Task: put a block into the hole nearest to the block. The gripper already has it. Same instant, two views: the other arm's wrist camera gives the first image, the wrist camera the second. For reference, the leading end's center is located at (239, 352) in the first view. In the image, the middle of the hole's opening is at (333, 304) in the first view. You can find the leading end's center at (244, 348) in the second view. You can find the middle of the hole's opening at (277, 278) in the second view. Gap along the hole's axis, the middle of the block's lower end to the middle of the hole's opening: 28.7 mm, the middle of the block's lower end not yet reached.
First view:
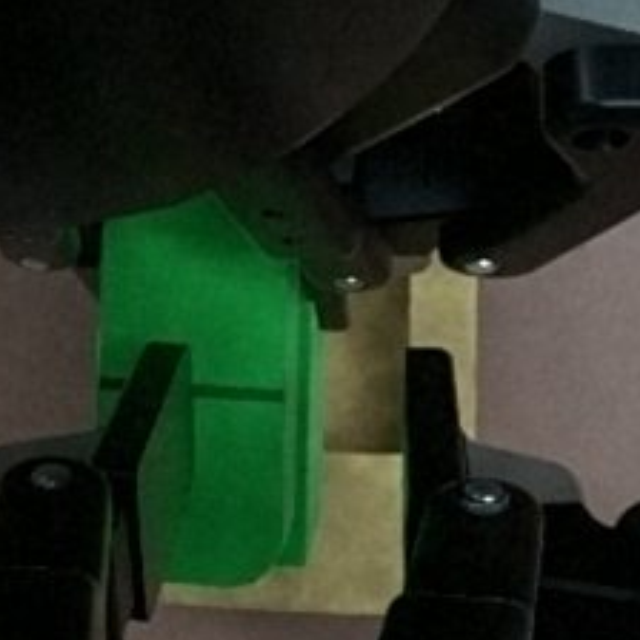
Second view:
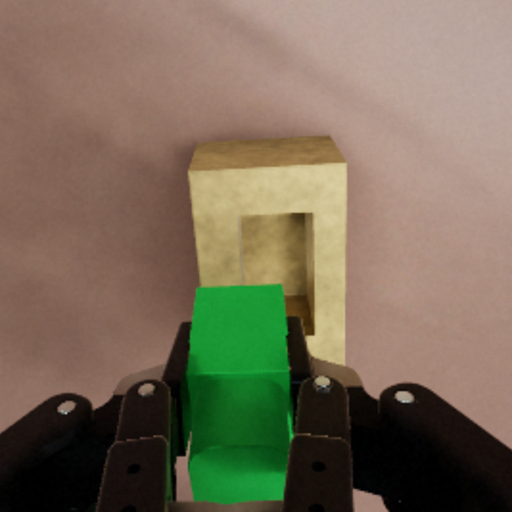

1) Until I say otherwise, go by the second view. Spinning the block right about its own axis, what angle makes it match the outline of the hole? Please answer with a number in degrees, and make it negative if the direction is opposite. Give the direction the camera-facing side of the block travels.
-0.4

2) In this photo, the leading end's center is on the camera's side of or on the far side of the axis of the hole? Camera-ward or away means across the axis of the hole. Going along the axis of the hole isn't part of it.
Far side

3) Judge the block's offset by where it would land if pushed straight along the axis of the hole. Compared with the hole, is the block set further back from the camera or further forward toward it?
Further back

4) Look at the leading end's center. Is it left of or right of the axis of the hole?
Left

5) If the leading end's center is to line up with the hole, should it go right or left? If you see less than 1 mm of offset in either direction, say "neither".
Right

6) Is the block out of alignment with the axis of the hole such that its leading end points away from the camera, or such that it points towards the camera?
Towards

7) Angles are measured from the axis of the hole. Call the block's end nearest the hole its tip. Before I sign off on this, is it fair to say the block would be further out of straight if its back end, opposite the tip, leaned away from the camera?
Yes
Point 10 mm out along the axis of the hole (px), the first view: (330, 302)
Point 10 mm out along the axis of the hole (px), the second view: (279, 292)
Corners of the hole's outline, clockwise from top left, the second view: (236, 215), (313, 211), (315, 335), (246, 338)
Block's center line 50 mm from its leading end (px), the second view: (244, 490)
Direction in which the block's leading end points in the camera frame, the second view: [0.02, -0.40, 0.91]
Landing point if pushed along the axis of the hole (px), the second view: (244, 300)
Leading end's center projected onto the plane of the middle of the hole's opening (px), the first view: (256, 352)
